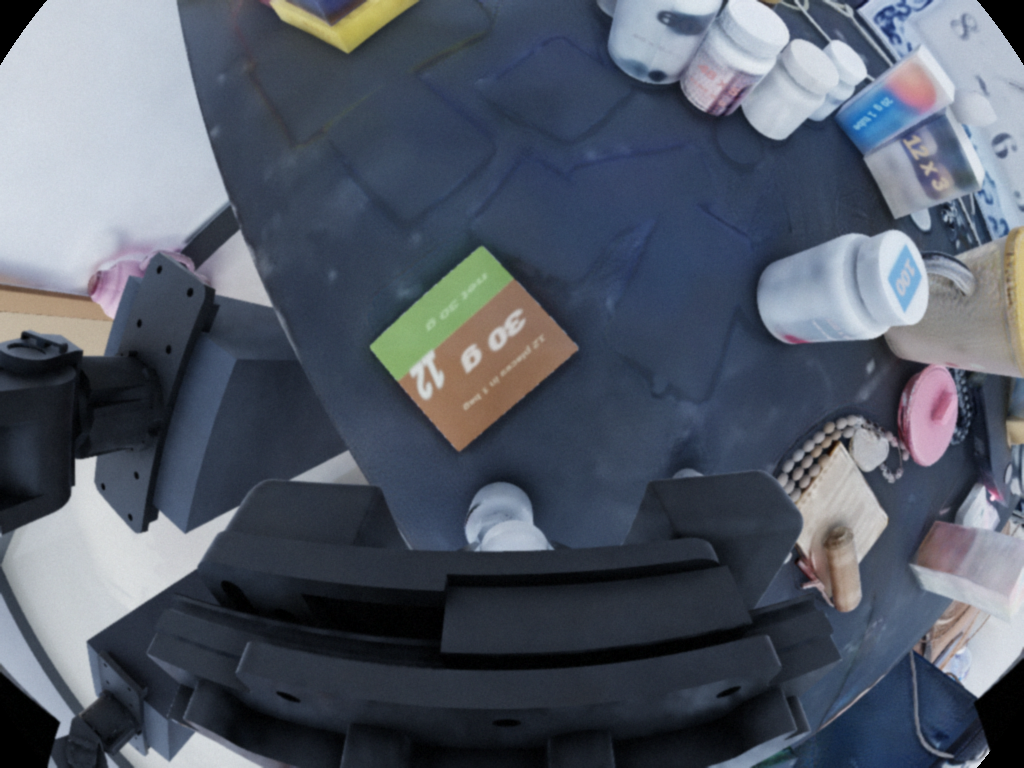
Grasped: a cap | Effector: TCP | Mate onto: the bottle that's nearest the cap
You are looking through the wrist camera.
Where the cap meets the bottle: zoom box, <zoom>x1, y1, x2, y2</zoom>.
<zoom>430, 480, 580, 630</zoom>
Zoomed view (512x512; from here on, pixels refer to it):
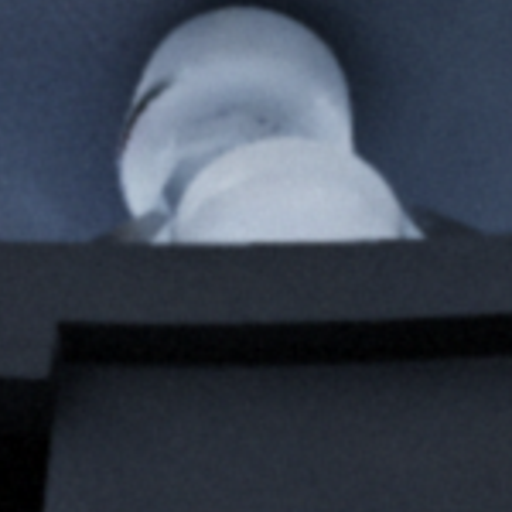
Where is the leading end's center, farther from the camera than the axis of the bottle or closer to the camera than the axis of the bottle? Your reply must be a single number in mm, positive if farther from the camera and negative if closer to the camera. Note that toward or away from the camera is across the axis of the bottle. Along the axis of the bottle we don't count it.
-3
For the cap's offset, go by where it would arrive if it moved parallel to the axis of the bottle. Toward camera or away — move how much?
3 mm away from the camera.
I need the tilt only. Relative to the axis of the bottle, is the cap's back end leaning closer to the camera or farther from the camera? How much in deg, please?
Farther, 1 degree
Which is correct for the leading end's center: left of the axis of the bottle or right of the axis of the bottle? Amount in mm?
Right, 7 mm
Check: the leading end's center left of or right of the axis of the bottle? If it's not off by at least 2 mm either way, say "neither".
Right
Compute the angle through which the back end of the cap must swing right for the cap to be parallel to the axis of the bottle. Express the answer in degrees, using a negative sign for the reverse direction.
0
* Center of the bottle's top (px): (229,212)
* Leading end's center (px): (288,238)
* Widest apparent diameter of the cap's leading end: 230 px
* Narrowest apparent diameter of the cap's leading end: 202 px
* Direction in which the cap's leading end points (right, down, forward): [0.00, -0.05, 1.00]
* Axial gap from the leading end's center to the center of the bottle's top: 13 mm
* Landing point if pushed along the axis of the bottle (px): (289,194)
